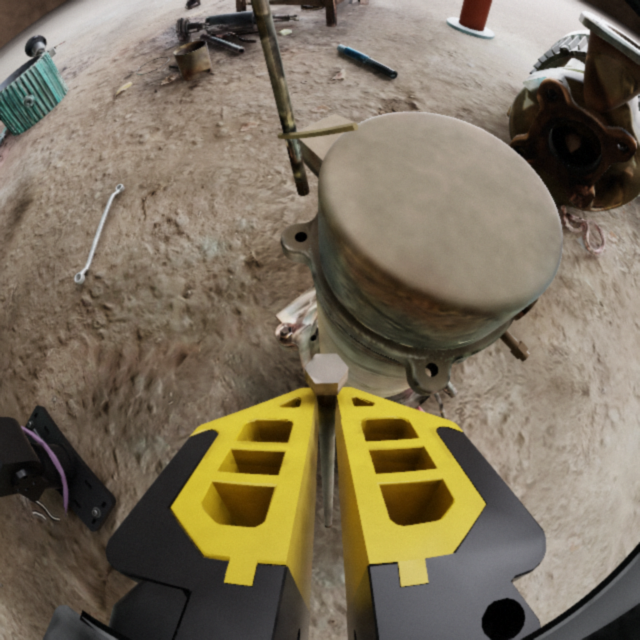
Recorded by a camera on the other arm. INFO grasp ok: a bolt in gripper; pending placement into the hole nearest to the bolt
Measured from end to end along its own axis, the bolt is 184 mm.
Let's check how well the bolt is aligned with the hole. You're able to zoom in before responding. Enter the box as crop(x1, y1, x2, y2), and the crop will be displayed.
crop(220, 130, 360, 270)
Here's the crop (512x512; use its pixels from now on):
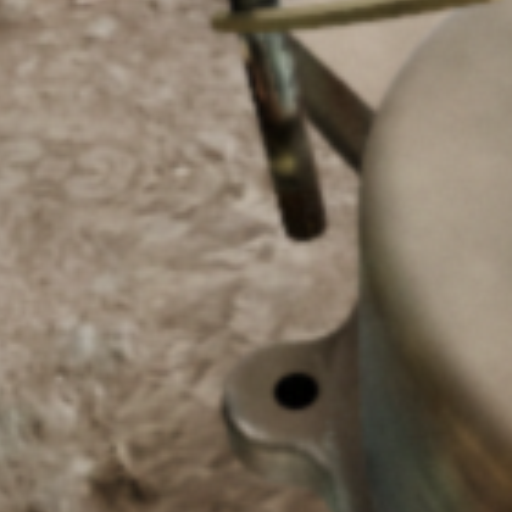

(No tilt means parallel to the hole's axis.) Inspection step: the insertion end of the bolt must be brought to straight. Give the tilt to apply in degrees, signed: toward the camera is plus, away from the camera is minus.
-11°

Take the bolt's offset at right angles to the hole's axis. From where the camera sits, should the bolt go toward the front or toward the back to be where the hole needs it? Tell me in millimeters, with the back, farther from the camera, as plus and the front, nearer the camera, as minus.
-6.1 mm

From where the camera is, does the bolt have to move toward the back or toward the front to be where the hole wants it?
front

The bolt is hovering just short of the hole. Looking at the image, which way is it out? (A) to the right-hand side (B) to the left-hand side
A

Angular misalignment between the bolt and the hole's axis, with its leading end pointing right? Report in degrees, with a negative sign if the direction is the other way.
5

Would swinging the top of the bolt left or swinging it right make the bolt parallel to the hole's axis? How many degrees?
right, 5°
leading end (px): (306, 230)
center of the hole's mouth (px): (296, 391)
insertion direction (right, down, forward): [0.02, 0.34, 0.94]
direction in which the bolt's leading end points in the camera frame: [0.13, 0.50, 0.86]
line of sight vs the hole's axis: 34°
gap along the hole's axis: 24.2 mm
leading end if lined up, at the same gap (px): (280, 273)
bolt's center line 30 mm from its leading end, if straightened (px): (288, 31)
